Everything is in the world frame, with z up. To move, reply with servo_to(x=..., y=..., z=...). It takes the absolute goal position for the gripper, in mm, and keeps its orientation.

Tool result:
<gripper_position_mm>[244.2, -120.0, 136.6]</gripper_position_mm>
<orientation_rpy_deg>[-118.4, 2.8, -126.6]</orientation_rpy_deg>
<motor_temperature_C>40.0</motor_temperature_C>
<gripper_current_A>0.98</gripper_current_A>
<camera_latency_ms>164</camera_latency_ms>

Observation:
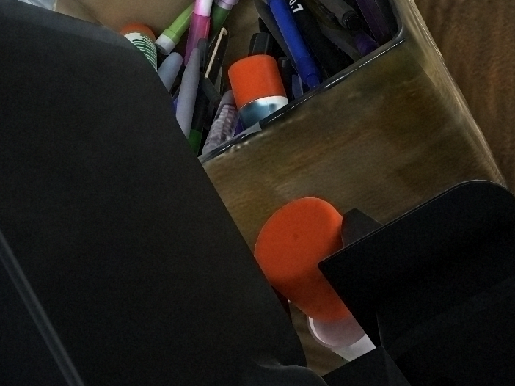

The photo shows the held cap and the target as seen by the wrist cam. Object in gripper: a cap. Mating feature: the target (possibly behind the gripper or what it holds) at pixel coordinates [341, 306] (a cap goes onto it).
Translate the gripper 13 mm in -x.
servo_to(x=231.2, y=-120.0, z=136.6)
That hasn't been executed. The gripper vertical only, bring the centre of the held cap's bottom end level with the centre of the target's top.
servo_to(x=244.2, y=-120.0, z=133.4)
